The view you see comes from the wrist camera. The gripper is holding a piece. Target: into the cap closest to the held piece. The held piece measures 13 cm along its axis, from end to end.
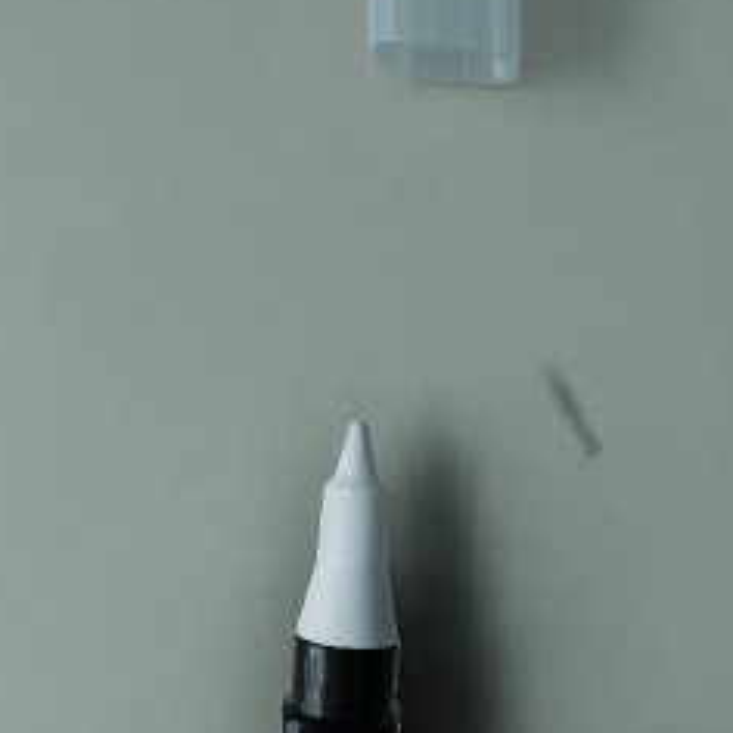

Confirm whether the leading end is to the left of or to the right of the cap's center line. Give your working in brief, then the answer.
Leading end at (359, 419), cap at (445, 63)
Gap along the axis ≈ 28.7 mm
Pushed straight in, it lands at (372, 59)
Its miss has a component of 73.2 px left
Scale that way ≈ 14.28 px/mm
Offset = 73.2 / 14.28 = 5.1 mm
=> Left
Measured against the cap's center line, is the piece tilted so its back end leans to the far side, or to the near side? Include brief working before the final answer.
If it were straight, the piece would be seen about 95° from end-on
It's seen about 91° from end-on
Its back end leans 95 - 91 = 4° to the near side, so its leading end points to the far side
=> Near side
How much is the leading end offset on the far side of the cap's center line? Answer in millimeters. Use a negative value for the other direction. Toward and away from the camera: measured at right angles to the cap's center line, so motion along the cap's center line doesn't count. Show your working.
Leading end at (359, 419), cap at (445, 63)
Gap along the axis ≈ 28.7 mm
Pushed straight in, it lands at (372, 59)
Its miss has a component of 1.8 px to the far side
Scale that way ≈ 3.42 px/mm
Offset = 1.8 / 3.42 = 0.5 mm
=> 0.5
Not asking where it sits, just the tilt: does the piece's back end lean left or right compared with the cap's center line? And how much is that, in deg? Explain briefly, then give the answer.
Leading end at (359, 419)
20 mm back along its center line: (345, 666)
If it were straight, that would be at (341, 660)
The difference has a component of 4.8 px right
At about 12.28 px/mm, that's 4.8 / 12.28 = 0.4 mm
Its back end leans asin(0.4 / 20) = 1° that way, so its leading end points left
=> Right, 1 deg
